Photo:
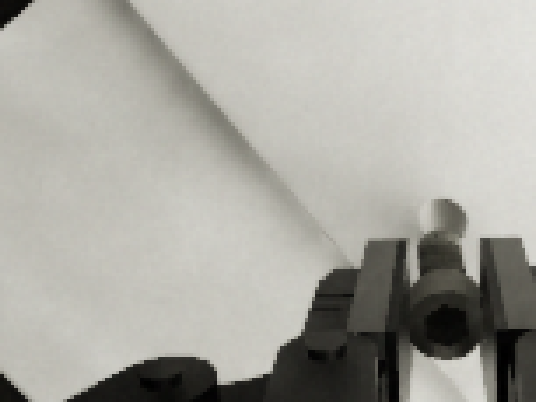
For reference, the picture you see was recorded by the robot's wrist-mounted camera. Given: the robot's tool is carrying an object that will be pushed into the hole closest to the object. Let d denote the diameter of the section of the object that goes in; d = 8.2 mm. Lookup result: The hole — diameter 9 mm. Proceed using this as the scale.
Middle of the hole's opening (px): [443, 220]
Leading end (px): [440, 248]
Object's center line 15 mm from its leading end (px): [443, 287]
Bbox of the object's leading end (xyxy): [417, 228, 462, 268]
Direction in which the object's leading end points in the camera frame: [-0.05, -0.39, 0.92]
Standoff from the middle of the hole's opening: 5.9 mm
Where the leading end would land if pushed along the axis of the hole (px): [446, 232]
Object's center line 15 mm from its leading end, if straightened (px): [422, 295]

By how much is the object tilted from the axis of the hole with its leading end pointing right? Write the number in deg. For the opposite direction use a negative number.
-11

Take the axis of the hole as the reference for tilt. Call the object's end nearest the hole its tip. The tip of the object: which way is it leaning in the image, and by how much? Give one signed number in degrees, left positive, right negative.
11°

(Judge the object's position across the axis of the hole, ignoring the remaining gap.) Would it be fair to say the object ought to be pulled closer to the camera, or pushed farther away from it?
pulled

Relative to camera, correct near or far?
Near

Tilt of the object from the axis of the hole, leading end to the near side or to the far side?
Far side
